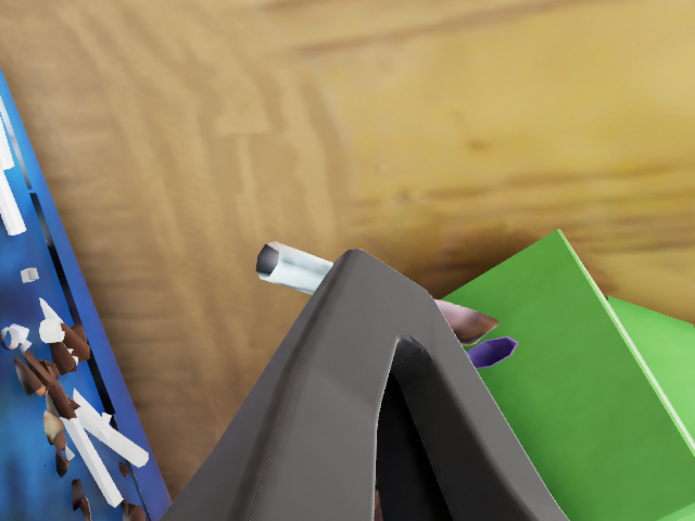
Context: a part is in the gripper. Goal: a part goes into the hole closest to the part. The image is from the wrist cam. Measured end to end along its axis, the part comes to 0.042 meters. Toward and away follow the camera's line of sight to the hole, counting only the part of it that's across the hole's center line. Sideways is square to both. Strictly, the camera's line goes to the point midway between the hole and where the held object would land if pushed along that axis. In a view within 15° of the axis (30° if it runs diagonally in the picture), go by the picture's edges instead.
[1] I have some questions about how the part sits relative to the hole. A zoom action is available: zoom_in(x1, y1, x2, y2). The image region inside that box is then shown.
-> zoom_in(420, 270, 550, 400)
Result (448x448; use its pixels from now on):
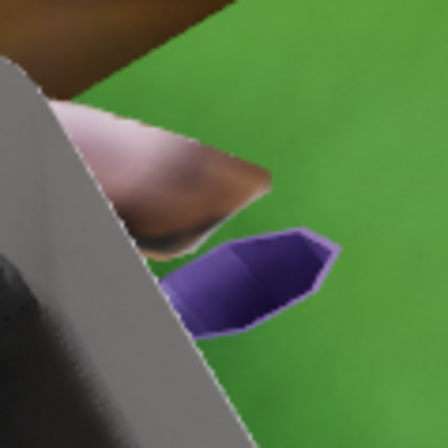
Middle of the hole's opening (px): (235, 285)
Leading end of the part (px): (228, 223)
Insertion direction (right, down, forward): [0.56, 0.59, 0.58]
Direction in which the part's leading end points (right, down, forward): [0.74, 0.27, 0.62]
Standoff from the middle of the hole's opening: 2.6 mm
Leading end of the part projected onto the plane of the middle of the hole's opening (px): (255, 254)
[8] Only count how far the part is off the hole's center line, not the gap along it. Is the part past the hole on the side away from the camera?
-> Yes
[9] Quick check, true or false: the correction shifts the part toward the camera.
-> True
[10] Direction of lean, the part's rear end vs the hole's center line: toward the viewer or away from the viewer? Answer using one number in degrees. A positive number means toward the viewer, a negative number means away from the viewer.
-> 7
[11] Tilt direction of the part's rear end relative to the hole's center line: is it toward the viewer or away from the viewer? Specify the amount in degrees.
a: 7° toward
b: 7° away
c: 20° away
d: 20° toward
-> a
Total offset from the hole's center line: 1.7 mm
